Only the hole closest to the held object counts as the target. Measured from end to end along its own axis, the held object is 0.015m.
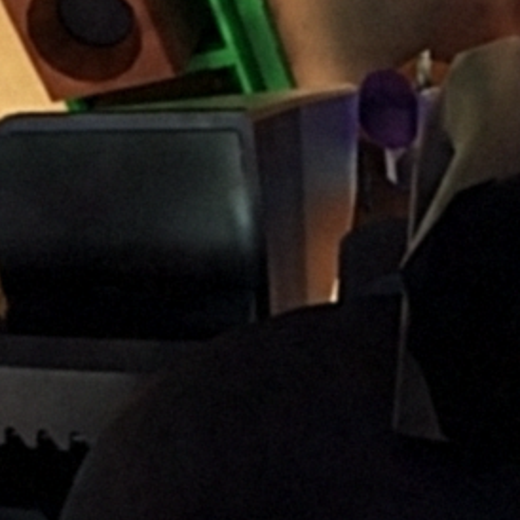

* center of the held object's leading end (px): (400, 138)
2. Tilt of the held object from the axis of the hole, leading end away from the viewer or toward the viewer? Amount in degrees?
16° toward
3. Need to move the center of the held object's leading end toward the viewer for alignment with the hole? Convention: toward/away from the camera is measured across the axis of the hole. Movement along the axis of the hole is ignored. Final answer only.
yes
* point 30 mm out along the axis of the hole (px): (392, 63)
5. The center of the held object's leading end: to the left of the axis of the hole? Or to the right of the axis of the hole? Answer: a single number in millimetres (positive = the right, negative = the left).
-3.6
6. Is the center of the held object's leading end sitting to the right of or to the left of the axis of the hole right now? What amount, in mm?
3.6 mm left
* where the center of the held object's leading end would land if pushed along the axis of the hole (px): (403, 145)
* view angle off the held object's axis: 47°
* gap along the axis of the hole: 2.7 mm
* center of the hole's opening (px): (427, 152)
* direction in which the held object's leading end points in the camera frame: [0.28, 0.69, 0.67]
